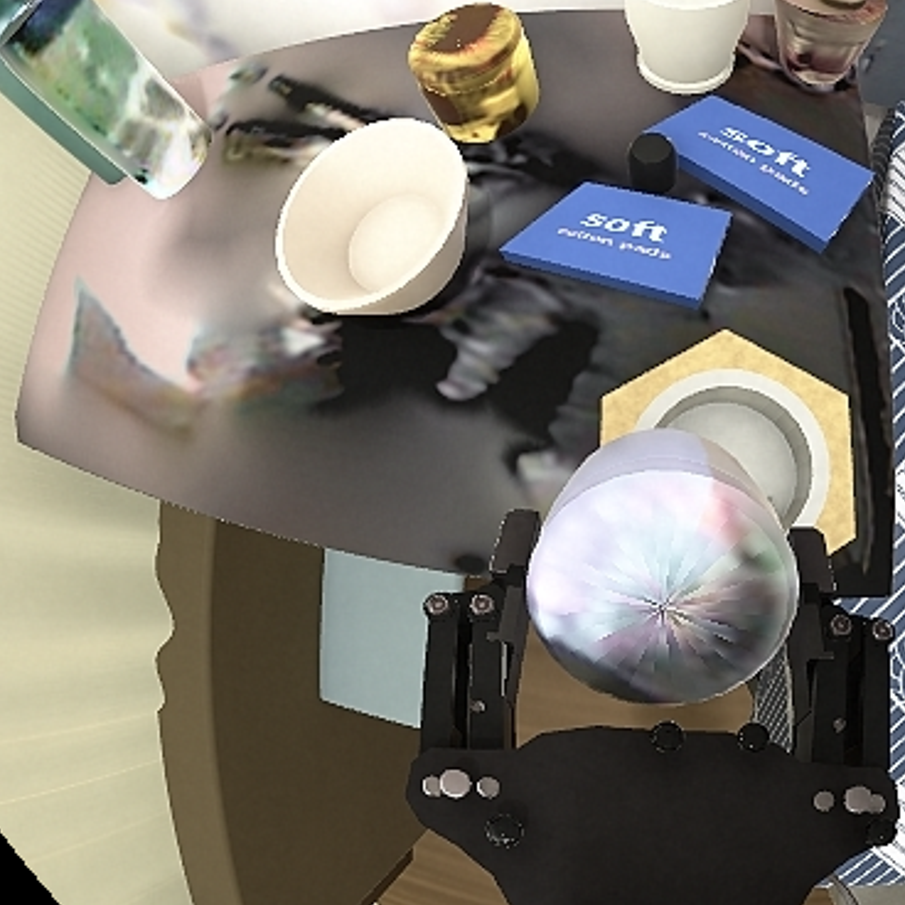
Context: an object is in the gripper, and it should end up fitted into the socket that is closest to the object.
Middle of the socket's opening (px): (729,469)
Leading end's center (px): (661,527)
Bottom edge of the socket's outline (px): (730,554)
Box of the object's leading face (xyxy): [559, 428, 762, 615]
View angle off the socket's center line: 8 degrees
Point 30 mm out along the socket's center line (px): (738,460)
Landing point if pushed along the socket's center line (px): (663,526)
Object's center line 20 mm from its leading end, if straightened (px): (659,528)

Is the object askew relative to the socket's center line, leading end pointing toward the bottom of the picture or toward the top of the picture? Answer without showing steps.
Up

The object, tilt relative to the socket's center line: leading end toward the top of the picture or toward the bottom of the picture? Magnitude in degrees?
20 degrees up

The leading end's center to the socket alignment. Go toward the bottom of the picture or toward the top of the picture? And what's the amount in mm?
20.9 mm up

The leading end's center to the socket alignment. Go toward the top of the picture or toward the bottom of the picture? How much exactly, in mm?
20.9 mm up

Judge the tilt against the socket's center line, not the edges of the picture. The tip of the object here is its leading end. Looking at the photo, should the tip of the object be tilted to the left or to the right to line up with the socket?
To the right.

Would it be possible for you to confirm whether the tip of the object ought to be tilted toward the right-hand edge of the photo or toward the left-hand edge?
It ought to be tilted toward the right-hand edge.
